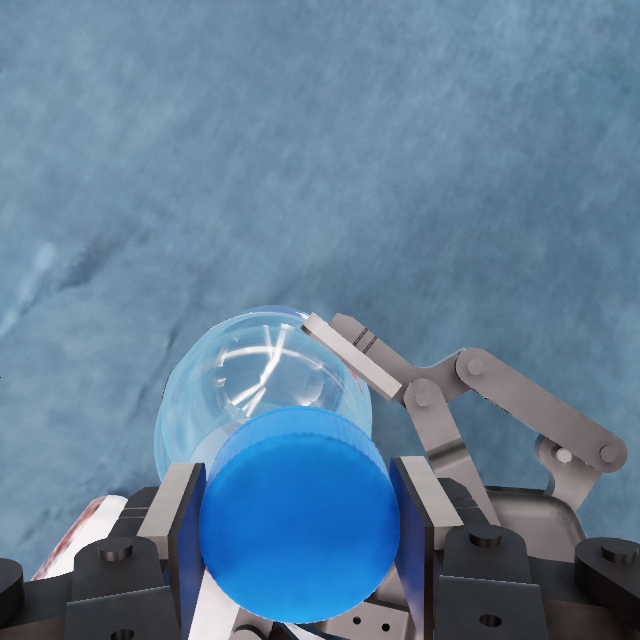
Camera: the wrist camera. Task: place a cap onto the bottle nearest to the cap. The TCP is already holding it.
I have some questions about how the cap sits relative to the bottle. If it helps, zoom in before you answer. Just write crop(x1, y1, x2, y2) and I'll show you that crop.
crop(120, 260, 500, 640)
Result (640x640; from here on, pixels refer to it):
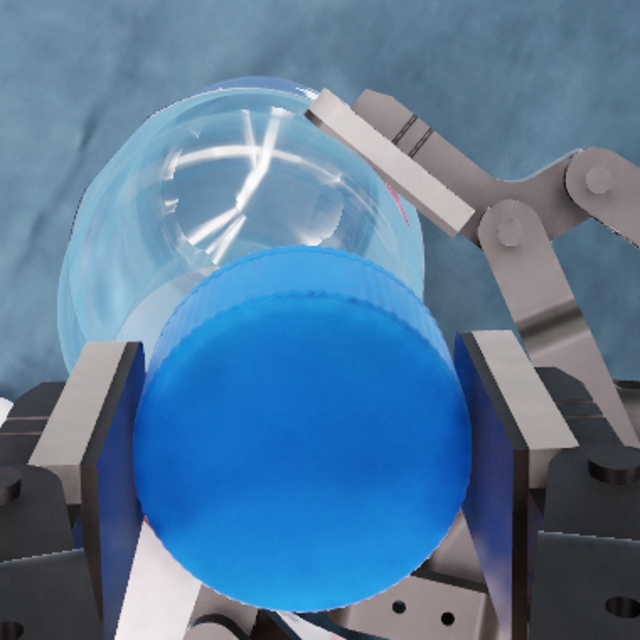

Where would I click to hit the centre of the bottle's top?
(229, 387)

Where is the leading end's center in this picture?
(300, 391)

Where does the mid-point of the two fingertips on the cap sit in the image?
(301, 426)

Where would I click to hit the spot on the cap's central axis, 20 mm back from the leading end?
(303, 459)

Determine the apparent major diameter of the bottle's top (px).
249 px

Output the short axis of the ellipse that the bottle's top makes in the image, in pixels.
241 px

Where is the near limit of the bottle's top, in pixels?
(234, 264)

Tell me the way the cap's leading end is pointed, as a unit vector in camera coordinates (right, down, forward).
[-0.05, -0.16, 0.99]

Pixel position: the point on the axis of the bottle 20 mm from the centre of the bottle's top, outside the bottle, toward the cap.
(222, 439)

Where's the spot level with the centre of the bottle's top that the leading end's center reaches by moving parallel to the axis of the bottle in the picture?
(300, 382)

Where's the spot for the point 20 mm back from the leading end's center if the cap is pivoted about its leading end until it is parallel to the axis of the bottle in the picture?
(304, 445)

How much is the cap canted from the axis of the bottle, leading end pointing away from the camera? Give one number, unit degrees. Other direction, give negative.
-5

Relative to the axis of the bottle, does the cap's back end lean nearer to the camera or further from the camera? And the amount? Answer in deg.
Further, 5°

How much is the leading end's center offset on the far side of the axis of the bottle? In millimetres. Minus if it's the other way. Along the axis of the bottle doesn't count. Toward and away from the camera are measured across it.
-1.0

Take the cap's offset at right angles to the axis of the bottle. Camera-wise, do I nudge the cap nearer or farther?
farther

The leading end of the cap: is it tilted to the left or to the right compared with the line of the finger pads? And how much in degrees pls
0°

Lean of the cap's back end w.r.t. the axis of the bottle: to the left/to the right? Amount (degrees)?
0°
